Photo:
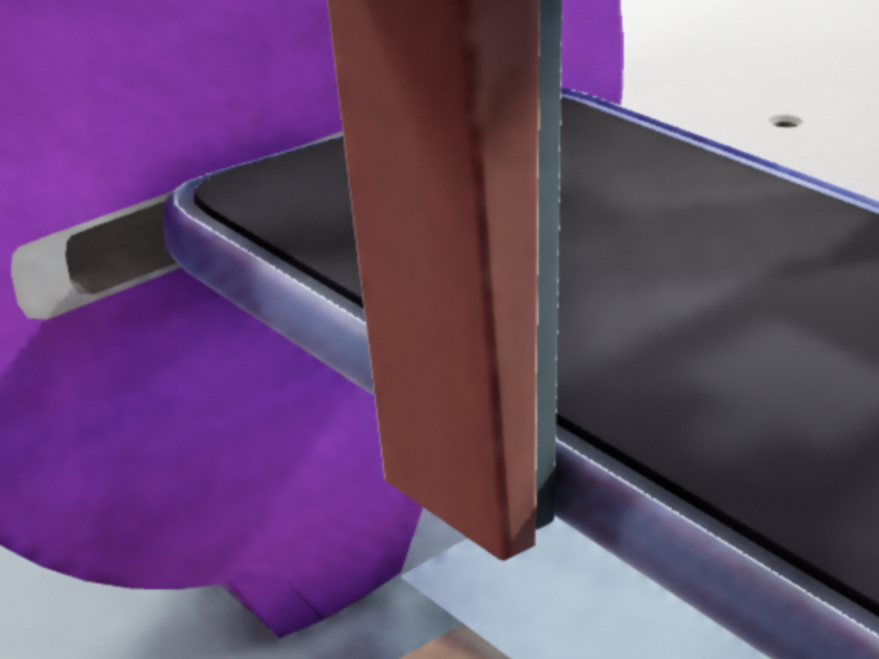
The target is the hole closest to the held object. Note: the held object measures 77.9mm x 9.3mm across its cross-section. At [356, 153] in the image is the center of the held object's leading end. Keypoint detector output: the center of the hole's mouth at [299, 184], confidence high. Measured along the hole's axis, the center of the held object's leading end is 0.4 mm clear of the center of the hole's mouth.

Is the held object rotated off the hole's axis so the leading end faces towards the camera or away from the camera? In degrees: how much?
away, 0.9°
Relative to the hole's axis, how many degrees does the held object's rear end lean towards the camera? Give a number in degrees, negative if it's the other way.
0.9
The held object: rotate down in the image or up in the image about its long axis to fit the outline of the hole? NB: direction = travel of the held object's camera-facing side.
down
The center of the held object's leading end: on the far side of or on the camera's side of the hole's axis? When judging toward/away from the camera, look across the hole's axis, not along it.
far side
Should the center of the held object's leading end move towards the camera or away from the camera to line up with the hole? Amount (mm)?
towards, 7.2 mm
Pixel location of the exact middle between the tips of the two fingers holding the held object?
[735, 464]
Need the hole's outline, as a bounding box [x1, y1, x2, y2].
[70, 92, 494, 289]
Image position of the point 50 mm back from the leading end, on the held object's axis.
[576, 258]
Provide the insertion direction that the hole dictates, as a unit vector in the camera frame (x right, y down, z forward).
[-0.61, -0.38, 0.70]
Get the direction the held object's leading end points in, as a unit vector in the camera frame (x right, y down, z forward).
[-0.60, -0.37, 0.71]
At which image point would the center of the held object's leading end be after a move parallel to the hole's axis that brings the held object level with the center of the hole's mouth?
[354, 152]
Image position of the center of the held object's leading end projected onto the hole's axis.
[300, 185]
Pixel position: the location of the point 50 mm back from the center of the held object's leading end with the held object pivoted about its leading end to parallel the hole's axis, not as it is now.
[579, 260]
